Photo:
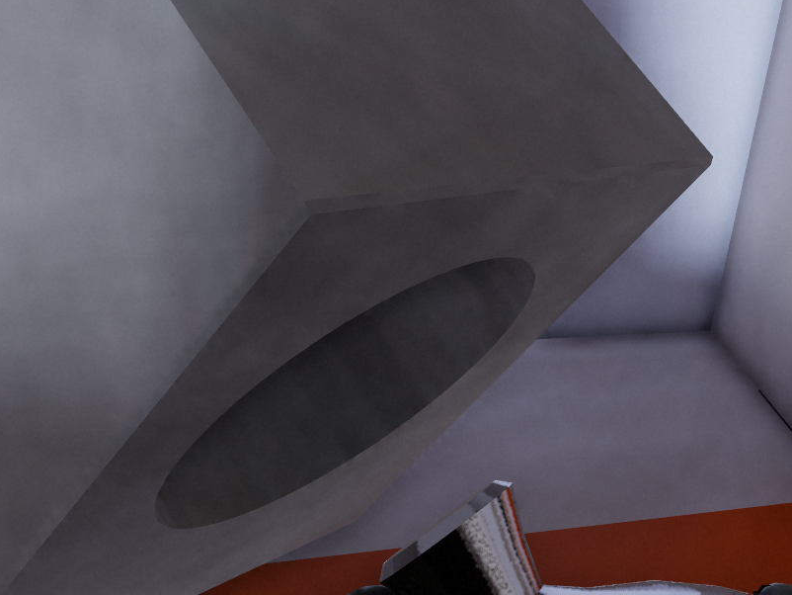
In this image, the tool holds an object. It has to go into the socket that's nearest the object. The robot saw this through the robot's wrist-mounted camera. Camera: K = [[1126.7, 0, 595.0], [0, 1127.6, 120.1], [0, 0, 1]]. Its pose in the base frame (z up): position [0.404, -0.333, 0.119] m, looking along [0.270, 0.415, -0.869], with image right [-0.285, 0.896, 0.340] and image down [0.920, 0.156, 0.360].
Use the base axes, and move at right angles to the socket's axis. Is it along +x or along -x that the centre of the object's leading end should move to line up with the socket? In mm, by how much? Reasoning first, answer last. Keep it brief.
Move right ≈ 0.1 mm, along [-0.62, 0.76, -0.17]
Move to the far side ≈ -2.0 mm, along [0.66, 0.40, -0.63]
x: 0.1 × -0.62 + -2.0 × 0.66 = -1.4 mm
=> -x, 1.4 mm
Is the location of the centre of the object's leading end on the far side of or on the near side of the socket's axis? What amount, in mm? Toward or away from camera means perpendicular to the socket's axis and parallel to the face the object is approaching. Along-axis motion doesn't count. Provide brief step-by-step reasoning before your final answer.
Leading end at [440, 521], socket at [360, 394]
Gap along the axis ≈ 12.2 mm
Pushed straight in, it lands at [363, 400]
Its miss has a component of 6.3 px to the far side
Scale that way ≈ 3.12 px/mm
Offset = 6.3 / 3.12 = 2.0 mm
=> far side, 2.0 mm
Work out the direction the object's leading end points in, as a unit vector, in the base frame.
[-0.52, -0.57, -0.64]
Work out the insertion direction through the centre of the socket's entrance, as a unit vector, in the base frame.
[-0.42, -0.51, -0.76]
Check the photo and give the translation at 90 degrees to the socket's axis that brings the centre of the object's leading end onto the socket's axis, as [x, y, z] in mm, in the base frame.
[-1.4, -0.7, 1.3]
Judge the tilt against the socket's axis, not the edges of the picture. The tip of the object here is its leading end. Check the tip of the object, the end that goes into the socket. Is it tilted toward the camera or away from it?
Toward the camera
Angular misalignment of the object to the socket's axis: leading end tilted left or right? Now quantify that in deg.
0°
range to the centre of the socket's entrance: 10.0 cm
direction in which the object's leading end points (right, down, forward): [-0.58, -0.80, 0.18]
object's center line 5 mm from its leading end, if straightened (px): [473, 573]
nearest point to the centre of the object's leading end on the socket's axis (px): [439, 517]
